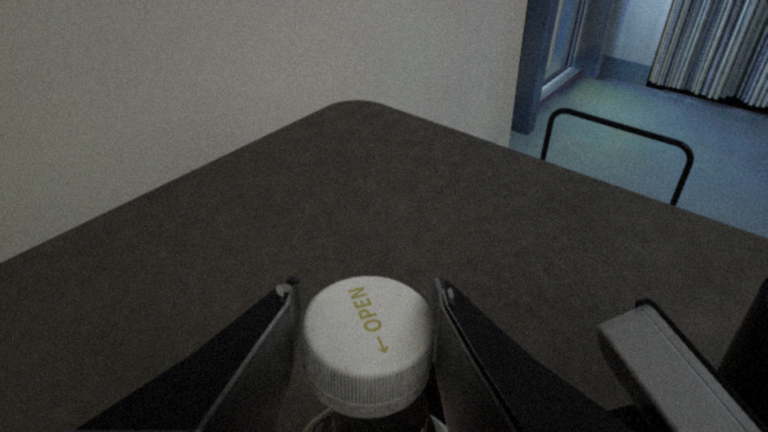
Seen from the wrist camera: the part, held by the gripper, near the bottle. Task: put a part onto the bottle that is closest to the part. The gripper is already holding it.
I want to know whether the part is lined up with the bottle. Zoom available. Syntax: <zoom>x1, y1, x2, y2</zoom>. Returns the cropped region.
<zoom>280, 222, 490, 432</zoom>
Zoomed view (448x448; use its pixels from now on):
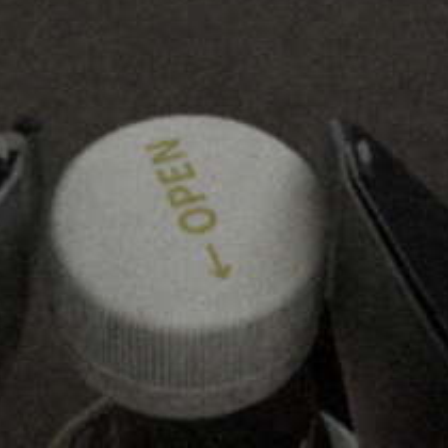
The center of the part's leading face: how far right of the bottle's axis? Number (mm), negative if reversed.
-3.4
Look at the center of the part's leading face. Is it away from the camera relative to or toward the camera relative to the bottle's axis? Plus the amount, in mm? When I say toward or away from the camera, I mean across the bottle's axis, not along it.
Away, 2.1 mm
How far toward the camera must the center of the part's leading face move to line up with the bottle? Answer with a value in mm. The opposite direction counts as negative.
+2.1
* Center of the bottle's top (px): (214, 393)
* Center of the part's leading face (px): (187, 299)
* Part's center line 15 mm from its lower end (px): (187, 208)
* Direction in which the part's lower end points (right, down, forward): [-0.02, 0.80, 0.60]
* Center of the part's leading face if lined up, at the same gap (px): (217, 315)
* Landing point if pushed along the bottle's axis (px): (186, 377)
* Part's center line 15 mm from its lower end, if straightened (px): (188, 208)
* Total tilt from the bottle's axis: 0°
